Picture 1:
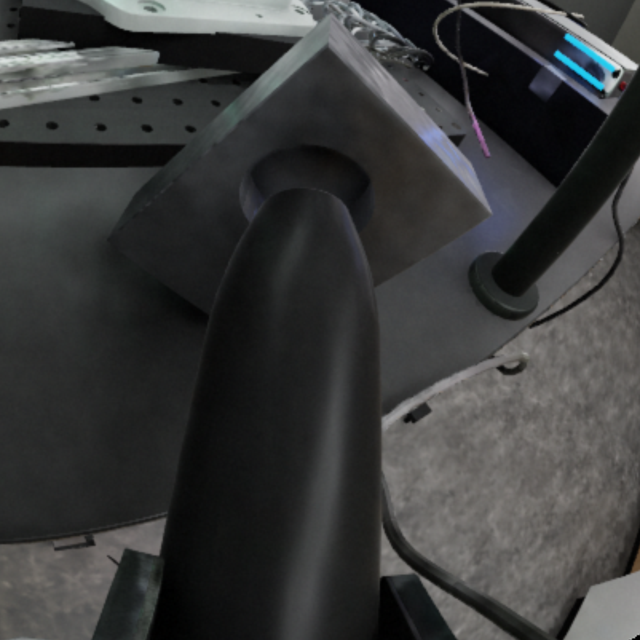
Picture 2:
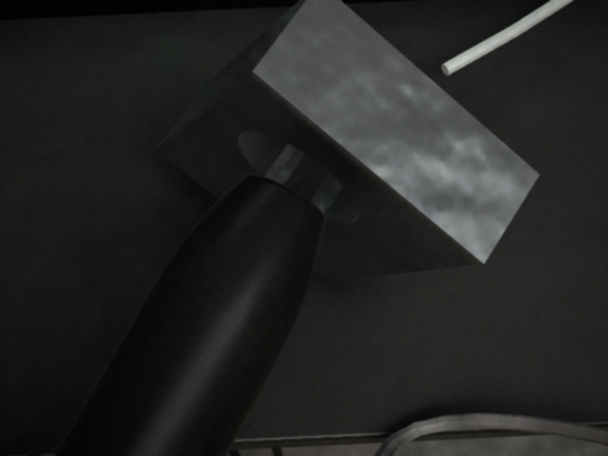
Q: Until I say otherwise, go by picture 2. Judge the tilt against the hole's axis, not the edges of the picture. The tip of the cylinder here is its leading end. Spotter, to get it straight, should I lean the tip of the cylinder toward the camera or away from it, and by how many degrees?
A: Away from the camera, 8°
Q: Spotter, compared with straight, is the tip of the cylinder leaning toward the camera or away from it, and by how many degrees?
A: Toward the camera, 8°
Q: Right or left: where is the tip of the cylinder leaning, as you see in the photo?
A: left
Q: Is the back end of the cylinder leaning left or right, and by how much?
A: Right, 6°
